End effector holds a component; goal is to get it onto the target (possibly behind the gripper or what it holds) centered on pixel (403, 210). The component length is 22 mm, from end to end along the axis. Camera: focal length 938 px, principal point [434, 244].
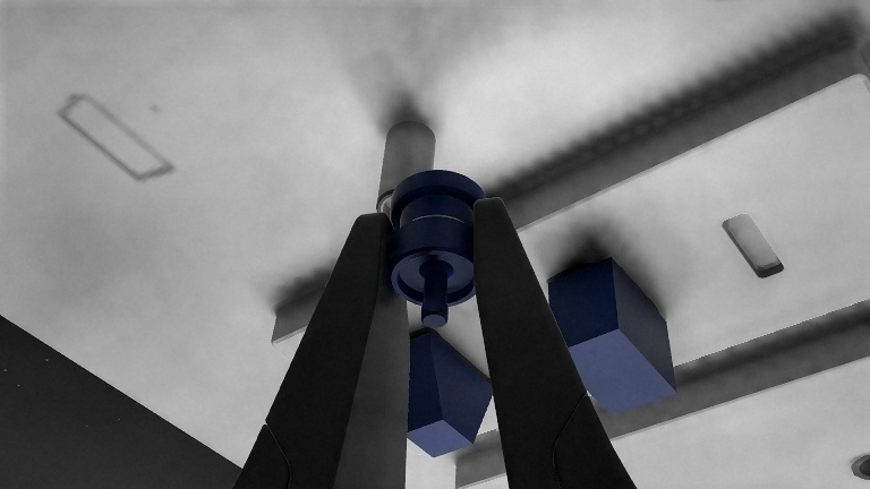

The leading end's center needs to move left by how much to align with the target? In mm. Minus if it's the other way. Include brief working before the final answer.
Leading end at [439, 202], target at [403, 210]
Gap along the axis ≈ 2.0 mm
Pushed straight on, it lands at [439, 193]
Its miss has a component of 34.9 px right
Scale that way ≈ 6.54 px/mm
Offset = 34.9 / 6.54 = 5.3 mm
Answer: 5.3
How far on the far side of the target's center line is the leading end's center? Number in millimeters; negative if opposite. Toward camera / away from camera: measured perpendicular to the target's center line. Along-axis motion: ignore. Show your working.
Leading end at [439, 202], target at [403, 210]
Gap along the axis ≈ 2.0 mm
Pushed straight on, it lands at [439, 193]
Its miss has a component of 20.5 px to the near side
Scale that way ≈ 4.73 px/mm
Offset = 20.5 / 4.73 = 4.3 mm
Answer: -4.3
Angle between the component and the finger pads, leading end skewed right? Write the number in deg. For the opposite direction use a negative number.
0
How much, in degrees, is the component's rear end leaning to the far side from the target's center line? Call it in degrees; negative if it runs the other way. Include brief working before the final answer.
If it were straight, the component would be seen about 44° from end-on
It's seen about 46° from end-on
Its rear end leans 46 - 44 = 2° to the far side, so its leading end points to the near side
Answer: 2
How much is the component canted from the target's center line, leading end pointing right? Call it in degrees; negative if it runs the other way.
-2
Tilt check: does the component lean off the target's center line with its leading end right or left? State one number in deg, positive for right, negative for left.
-2
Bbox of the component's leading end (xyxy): [391, 167, 487, 235]
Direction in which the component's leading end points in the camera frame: [0.03, -0.74, 0.67]
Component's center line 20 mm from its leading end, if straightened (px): [431, 304]
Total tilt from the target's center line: 3 deg
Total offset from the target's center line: 6.9 mm
